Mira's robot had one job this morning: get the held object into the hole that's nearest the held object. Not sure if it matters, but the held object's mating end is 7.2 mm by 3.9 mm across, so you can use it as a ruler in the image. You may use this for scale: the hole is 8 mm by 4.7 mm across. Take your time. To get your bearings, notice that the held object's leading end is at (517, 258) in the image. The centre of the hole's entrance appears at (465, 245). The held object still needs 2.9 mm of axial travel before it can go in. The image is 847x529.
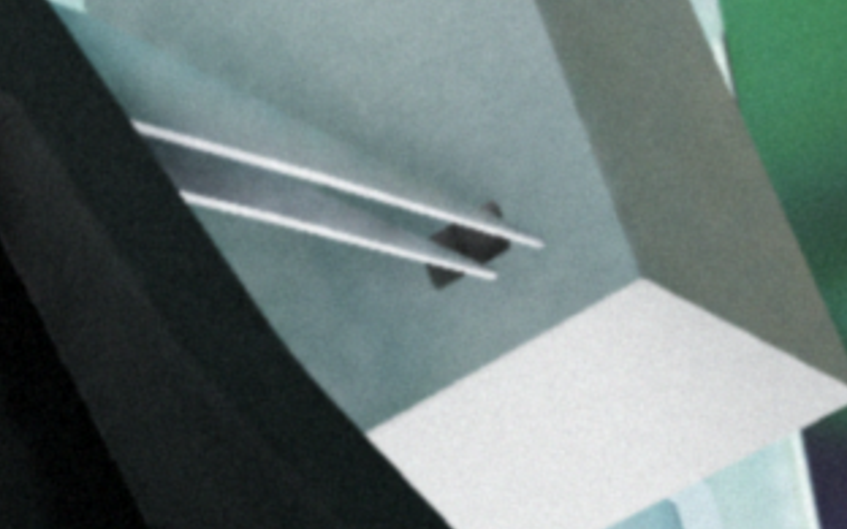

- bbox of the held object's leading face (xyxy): [488, 235, 547, 281]
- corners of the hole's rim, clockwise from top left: (418, 243), (496, 197), (513, 246), (434, 293)
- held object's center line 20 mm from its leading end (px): (332, 189)
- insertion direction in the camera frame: [0.62, 0.39, 0.68]
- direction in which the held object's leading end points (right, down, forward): [0.74, 0.35, 0.57]
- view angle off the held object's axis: 45°
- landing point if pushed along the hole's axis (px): (537, 268)
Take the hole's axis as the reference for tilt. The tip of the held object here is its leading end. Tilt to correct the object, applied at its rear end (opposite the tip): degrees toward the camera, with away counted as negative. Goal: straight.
9°
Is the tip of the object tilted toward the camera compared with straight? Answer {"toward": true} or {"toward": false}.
{"toward": true}
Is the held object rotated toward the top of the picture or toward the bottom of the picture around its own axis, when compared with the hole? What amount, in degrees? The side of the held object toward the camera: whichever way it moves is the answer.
3° down
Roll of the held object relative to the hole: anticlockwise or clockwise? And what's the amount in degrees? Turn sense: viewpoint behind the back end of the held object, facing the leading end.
3° clockwise
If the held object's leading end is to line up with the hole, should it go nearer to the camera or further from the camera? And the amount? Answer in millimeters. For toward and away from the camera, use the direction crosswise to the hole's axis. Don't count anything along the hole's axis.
7.4 mm further
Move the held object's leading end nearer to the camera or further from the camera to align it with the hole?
further
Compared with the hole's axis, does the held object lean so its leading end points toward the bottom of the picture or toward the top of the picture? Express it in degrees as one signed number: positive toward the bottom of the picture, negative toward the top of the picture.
-4
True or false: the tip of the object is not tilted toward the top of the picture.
False
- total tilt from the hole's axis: 10°
